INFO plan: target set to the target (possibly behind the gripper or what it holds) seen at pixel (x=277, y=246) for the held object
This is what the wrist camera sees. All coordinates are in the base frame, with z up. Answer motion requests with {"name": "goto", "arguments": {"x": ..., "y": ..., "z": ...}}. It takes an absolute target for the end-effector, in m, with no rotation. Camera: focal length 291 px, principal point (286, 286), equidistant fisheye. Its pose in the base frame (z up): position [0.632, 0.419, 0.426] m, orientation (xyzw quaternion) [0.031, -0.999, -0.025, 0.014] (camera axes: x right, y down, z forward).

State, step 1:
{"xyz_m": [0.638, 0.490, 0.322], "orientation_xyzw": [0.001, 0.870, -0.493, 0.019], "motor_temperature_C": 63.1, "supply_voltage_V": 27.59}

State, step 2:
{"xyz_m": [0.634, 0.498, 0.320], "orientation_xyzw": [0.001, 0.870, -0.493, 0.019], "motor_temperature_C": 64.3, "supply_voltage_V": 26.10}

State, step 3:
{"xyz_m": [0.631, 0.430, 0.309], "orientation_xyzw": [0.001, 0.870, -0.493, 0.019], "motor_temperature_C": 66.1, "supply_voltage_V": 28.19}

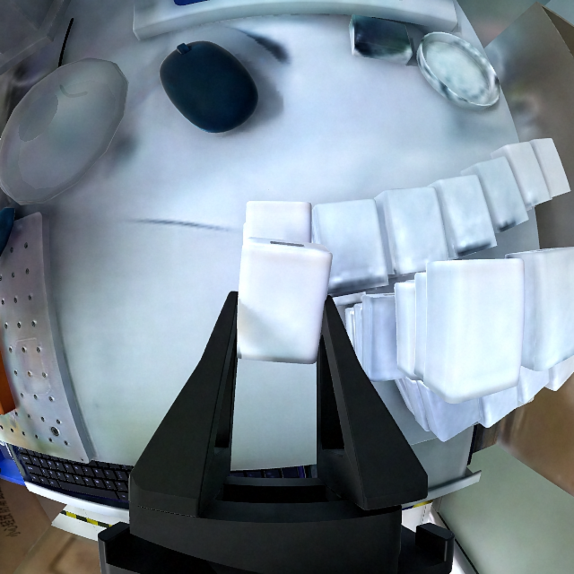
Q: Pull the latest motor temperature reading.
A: 66.1 C
